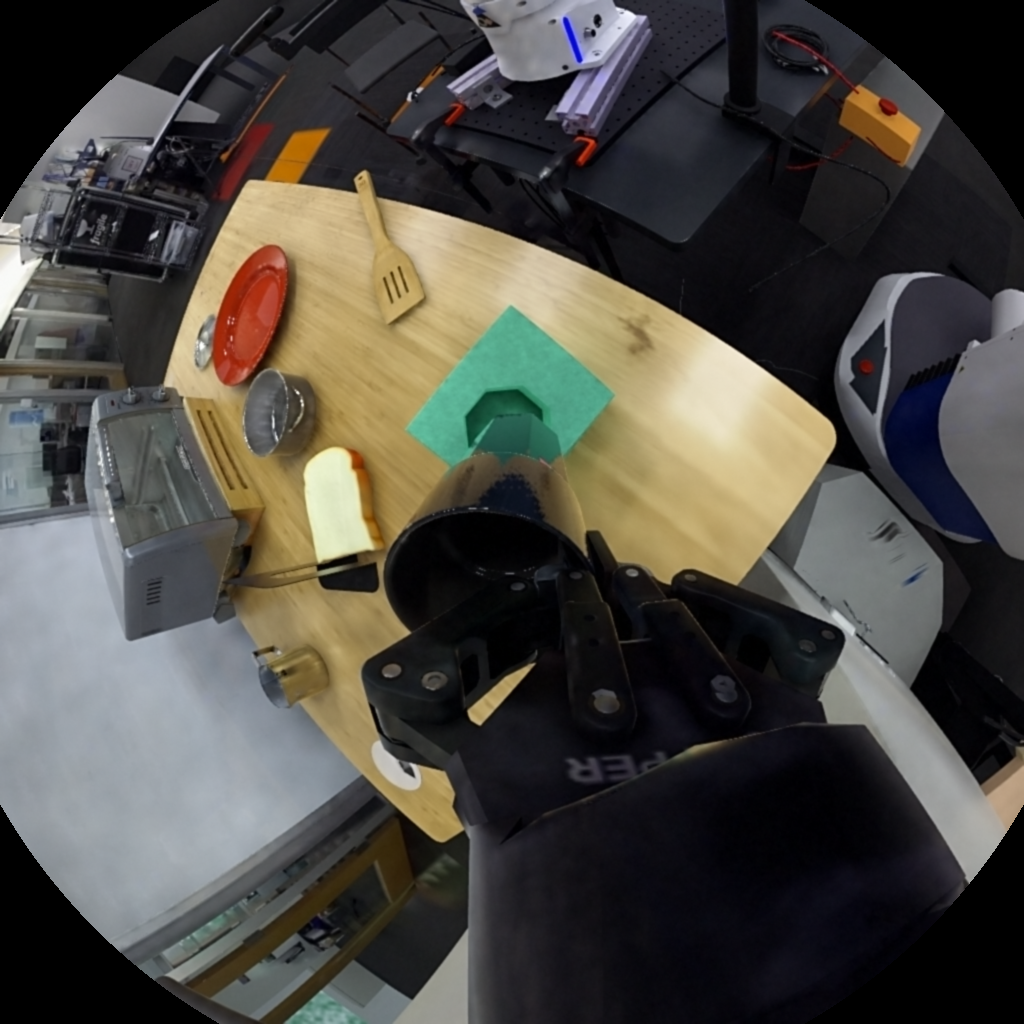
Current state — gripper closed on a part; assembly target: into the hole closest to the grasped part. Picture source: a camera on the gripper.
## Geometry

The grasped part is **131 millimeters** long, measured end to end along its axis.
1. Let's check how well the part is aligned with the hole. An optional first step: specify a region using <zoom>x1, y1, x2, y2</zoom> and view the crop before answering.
<zoom>390, 330, 710, 650</zoom>
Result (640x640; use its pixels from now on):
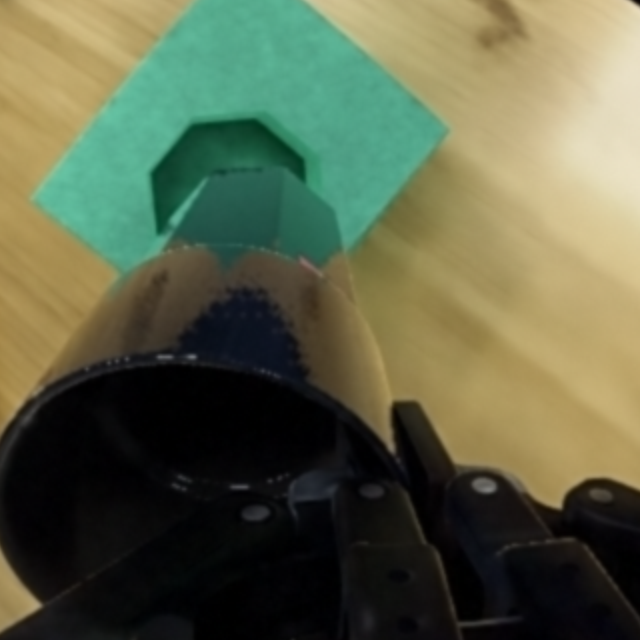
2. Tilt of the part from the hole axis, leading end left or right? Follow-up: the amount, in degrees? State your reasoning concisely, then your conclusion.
Leading end at (255, 244)
50 mm back along its center line: (240, 322)
If it were straight, that would be at (272, 261)
The difference has a component of 31.3 px left
At about 3.95 px/mm, that's 31.3 / 3.95 = 7.9 mm
Its tail end leans asin(7.9 / 50) = 9° that way, so its leading end points right
Final answer: right, 9 degrees
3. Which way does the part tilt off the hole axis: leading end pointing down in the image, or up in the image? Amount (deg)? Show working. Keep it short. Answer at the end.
Leading end at (255, 244)
50 mm back along its center line: (240, 322)
If it were straight, that would be at (272, 261)
The difference has a component of 62.0 px down in the image
At about 3.92 px/mm, that's 62.0 / 3.92 = 15.8 mm
Its tail end leans asin(15.8 / 50) = 18° that way, so its leading end points up in the image
Final answer: up, 18 degrees
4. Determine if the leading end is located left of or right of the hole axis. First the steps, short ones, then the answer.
Leading end at (255, 244), hole at (236, 199)
Gap along the axis ≈ 27.4 mm
Pushed straight in, it lands at (248, 238)
Its miss has a component of 11.7 px right
Scale that way ≈ 2.92 px/mm
Offset = 11.7 / 2.92 = 4.0 mm
Final answer: right
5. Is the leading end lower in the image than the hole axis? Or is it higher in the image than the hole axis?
lower
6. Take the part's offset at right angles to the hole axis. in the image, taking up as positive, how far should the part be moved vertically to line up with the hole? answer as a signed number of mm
+13.2 mm
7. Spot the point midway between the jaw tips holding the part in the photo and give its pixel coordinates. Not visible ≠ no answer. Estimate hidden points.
(375, 441)
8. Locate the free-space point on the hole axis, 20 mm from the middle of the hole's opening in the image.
(240, 201)
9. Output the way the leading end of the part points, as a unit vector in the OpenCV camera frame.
[0.09, -0.52, 0.85]
